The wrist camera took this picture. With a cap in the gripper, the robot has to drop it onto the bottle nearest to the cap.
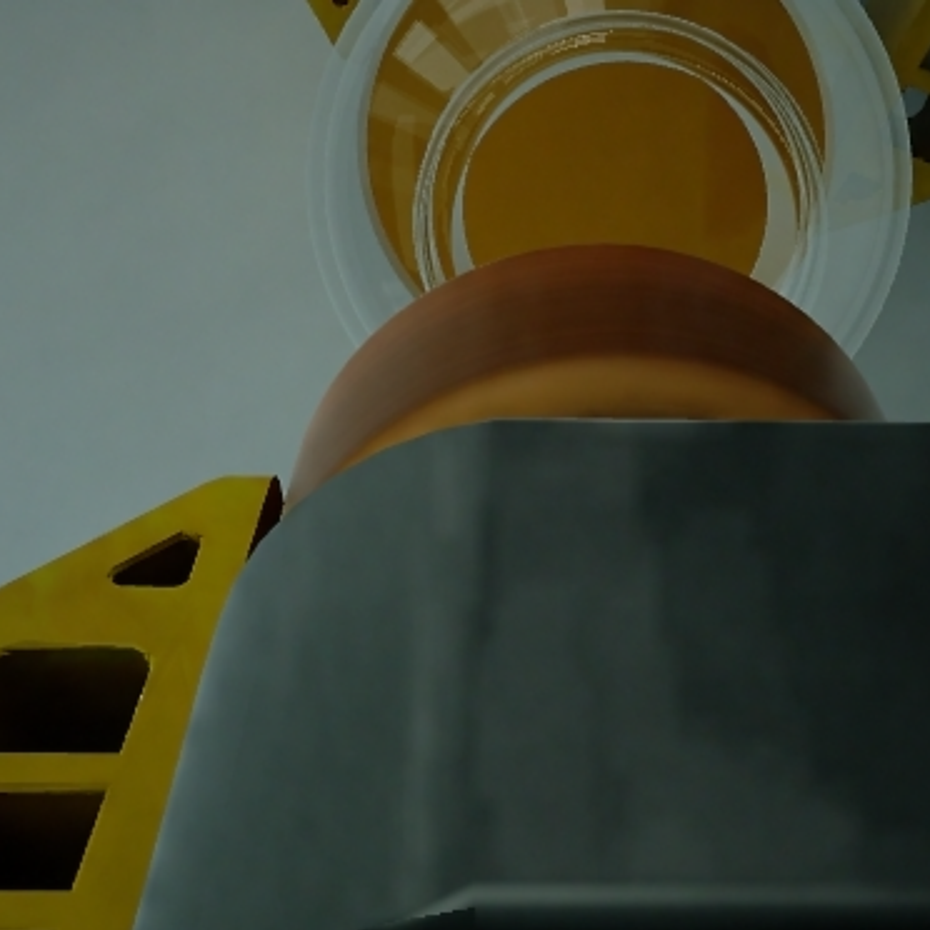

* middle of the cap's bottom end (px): [596, 531]
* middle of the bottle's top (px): [624, 240]
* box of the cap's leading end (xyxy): [290, 238, 898, 782]
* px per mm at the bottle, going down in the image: 11.6
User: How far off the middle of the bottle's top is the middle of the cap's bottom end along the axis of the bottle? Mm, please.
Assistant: Hard to tell when looking along the axis: about 2 to 18 mm. A side view would settle it.
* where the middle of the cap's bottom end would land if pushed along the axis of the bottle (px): [591, 478]
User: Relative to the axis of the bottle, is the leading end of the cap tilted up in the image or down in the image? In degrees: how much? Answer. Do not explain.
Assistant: up, 9.0 degrees
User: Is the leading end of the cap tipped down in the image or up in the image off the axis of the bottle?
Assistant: up
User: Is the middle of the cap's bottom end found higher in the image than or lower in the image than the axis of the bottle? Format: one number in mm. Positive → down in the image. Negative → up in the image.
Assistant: 21
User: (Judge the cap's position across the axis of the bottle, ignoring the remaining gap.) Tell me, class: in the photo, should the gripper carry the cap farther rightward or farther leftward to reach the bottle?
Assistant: It should carry it farther rightward.
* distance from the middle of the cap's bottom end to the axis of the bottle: 22 mm
